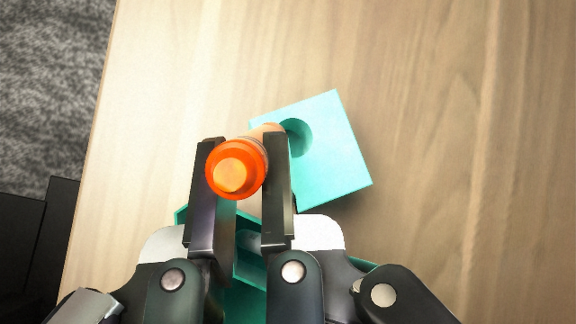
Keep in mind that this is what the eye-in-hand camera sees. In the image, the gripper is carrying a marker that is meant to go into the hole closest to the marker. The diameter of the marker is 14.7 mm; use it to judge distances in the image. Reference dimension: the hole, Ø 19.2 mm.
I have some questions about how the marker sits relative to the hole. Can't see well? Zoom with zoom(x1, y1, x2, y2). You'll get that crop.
zoom(220, 70, 350, 200)
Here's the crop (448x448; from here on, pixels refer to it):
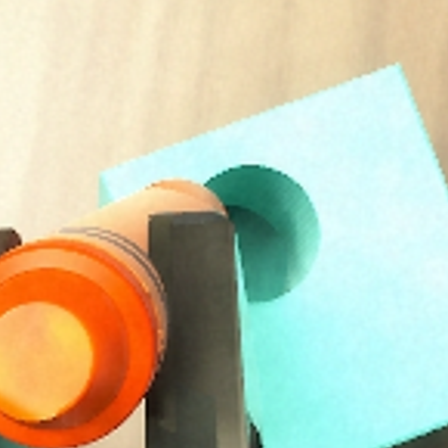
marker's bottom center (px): (177, 231)
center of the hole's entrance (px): (252, 233)
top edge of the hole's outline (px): (251, 164)
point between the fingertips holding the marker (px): (99, 295)
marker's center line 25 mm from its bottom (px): (160, 247)
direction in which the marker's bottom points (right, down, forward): [0.05, -0.12, 0.99]
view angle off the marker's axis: 6°
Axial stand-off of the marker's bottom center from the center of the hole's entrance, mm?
Can't tell exactly from nearly end-on: about 0 to 18 mm. A look from the side would help.
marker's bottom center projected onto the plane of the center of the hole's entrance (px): (175, 236)
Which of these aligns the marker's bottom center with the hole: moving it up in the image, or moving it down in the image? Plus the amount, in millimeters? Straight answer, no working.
up, 0.5 mm
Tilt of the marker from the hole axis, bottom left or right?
right
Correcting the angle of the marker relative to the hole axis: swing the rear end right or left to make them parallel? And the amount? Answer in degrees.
right, 8°
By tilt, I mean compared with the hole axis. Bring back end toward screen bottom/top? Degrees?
Toward screen top, 12°
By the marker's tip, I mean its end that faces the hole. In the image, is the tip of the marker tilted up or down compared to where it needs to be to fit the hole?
up
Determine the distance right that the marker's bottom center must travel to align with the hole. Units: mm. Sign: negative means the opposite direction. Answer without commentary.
10.6
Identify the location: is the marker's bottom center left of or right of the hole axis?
left
